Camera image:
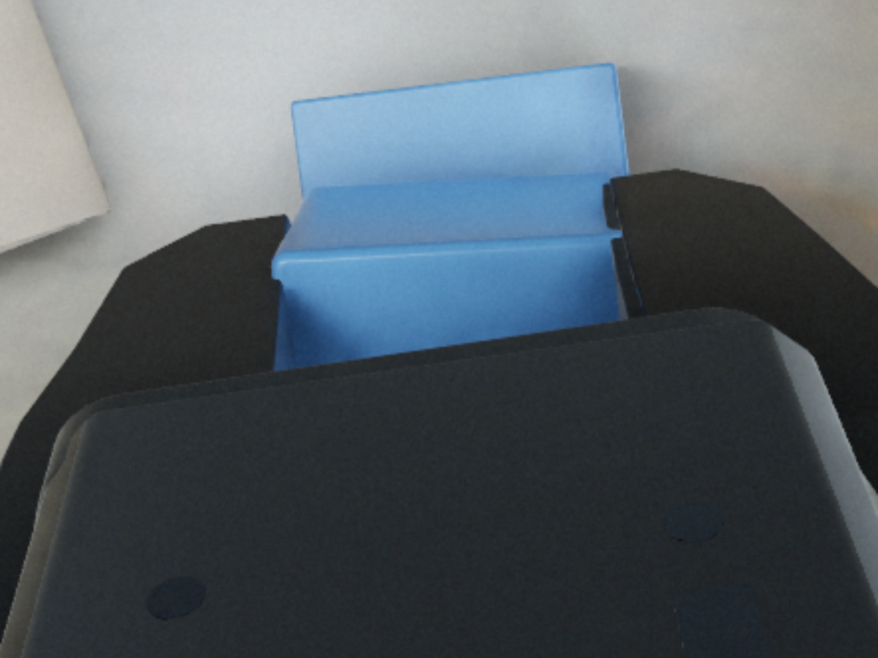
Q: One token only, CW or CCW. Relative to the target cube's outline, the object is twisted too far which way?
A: CW
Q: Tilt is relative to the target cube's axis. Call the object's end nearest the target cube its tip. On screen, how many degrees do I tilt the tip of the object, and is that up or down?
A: 5°, down
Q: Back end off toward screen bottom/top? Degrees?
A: Toward screen bottom, 5°
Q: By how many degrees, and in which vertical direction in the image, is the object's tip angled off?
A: 5° up
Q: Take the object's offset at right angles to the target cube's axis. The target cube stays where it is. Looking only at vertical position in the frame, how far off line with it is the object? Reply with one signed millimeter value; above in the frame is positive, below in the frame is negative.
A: -7.6 mm
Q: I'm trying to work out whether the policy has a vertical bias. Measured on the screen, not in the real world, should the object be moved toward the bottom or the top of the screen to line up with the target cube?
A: Top
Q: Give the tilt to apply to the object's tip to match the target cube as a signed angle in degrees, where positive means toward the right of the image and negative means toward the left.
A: +6°
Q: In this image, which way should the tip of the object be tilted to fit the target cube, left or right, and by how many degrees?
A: Right, 6 degrees
